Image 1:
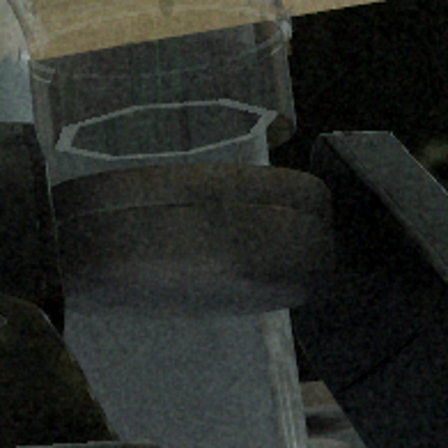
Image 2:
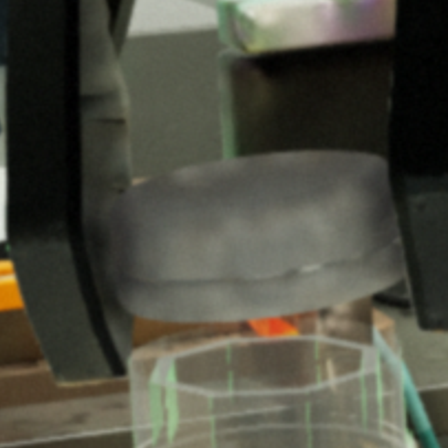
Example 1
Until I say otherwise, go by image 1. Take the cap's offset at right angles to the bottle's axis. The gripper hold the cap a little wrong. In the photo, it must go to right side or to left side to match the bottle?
Left side
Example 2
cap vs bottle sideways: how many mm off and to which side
0.8 mm, right
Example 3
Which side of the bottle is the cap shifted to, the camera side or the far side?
The camera side, 2.3 mm.
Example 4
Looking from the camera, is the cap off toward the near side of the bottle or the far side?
Near side
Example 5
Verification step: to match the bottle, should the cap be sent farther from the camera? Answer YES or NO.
YES
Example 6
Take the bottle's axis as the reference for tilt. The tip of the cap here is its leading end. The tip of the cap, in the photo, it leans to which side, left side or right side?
right
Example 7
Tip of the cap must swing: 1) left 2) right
1
